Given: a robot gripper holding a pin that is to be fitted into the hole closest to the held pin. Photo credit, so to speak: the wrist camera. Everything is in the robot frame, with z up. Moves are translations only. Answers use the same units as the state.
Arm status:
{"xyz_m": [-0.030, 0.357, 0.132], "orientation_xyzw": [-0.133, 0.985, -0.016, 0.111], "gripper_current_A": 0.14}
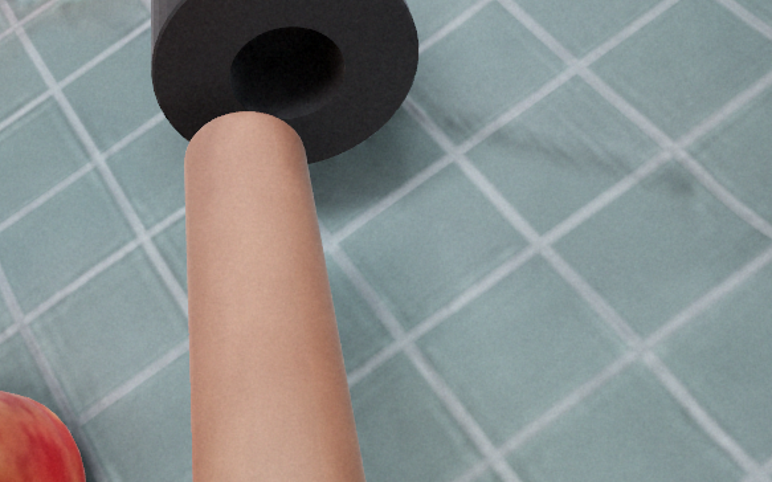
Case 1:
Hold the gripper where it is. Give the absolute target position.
[-0.030, 0.357, 0.132]

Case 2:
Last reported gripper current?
0.14 A
